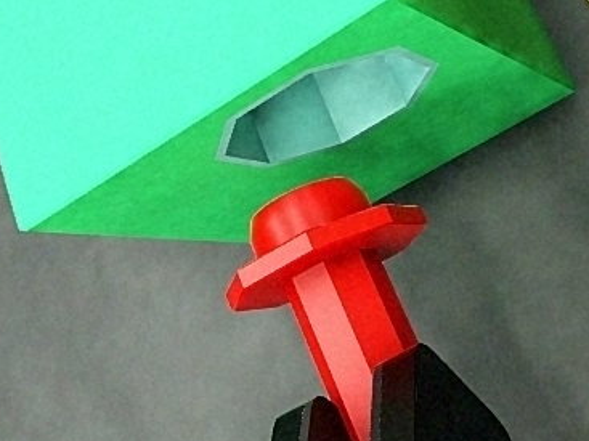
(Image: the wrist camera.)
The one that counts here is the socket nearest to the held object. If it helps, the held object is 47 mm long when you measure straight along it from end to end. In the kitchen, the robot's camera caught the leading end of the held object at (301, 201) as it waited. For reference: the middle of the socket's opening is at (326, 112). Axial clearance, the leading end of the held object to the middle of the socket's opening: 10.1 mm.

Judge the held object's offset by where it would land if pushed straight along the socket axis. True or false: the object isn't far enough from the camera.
False
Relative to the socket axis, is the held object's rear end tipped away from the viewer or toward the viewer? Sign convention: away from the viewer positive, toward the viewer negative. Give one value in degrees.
1
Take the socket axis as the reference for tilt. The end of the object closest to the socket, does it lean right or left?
It leans left.
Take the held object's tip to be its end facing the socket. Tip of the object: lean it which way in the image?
Right
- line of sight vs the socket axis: 70°
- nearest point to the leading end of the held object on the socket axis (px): (352, 174)
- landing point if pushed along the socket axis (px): (276, 139)
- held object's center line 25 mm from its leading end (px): (372, 365)
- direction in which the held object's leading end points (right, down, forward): [-0.38, -0.86, 0.34]
